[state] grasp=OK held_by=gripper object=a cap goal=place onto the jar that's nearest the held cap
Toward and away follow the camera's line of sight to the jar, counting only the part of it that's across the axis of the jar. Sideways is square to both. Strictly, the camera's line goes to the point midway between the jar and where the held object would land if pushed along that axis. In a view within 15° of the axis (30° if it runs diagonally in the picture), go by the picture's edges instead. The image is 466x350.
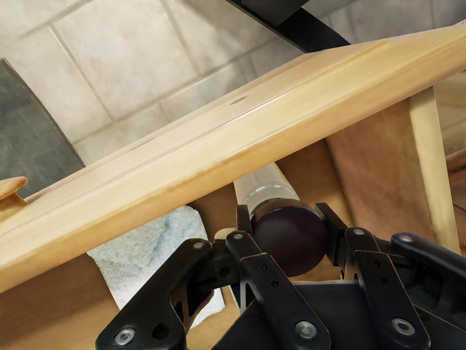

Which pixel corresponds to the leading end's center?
(284, 233)

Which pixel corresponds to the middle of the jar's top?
(275, 222)

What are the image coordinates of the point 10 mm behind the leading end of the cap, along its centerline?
(288, 241)

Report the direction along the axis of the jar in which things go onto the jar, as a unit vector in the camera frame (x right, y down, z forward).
[-0.07, -0.37, 0.93]

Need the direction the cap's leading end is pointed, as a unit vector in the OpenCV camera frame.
[-0.01, -0.28, 0.96]

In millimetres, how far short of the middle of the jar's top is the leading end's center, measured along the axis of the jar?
11 mm

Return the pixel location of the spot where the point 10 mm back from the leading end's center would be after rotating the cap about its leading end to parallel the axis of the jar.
(289, 243)

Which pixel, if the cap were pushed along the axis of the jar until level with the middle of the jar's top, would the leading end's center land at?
(280, 223)

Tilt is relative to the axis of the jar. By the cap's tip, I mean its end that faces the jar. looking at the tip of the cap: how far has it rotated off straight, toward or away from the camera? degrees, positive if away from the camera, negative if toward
+6°

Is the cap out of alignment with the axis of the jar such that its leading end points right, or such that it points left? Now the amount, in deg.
Right, 1 degree

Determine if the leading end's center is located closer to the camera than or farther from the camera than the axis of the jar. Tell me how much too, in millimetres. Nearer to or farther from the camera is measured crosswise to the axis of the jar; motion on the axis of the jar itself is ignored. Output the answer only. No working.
Farther, 2 mm

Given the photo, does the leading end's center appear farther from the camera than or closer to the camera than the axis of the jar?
Farther

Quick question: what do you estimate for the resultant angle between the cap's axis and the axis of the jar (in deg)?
6 degrees
